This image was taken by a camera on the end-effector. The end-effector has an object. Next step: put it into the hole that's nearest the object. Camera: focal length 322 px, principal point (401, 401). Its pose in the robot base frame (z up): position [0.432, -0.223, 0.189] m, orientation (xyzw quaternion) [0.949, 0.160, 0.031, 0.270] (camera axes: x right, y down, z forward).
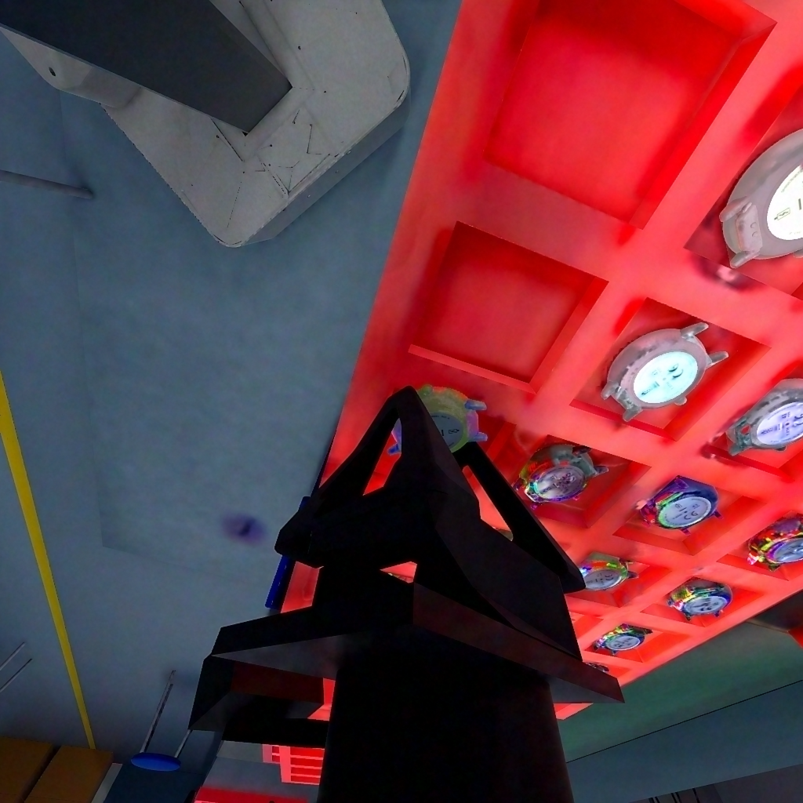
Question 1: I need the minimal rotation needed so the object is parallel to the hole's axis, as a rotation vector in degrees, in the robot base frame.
[-7, -6, 0]
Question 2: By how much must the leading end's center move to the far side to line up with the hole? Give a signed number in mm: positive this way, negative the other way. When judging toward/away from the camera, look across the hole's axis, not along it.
23.6
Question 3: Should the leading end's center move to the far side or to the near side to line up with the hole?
far side
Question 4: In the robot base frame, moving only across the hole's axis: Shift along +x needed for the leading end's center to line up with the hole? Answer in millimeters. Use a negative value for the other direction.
10.8
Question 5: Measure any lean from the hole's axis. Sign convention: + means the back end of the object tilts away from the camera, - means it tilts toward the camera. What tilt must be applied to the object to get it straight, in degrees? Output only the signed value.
-8
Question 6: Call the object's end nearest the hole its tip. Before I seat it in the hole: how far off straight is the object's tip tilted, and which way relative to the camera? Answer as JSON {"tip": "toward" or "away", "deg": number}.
{"tip": "toward", "deg": 8}
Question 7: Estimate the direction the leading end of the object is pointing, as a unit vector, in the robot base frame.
[-0.10, 0.11, -0.99]
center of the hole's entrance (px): (436, 448)
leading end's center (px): (432, 418)
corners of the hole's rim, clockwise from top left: (394, 386), (517, 424), (469, 497), (363, 469)
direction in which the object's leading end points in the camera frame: [-0.03, -0.64, 0.77]
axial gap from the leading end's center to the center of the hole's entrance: 4.8 mm
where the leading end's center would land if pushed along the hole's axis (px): (431, 413)
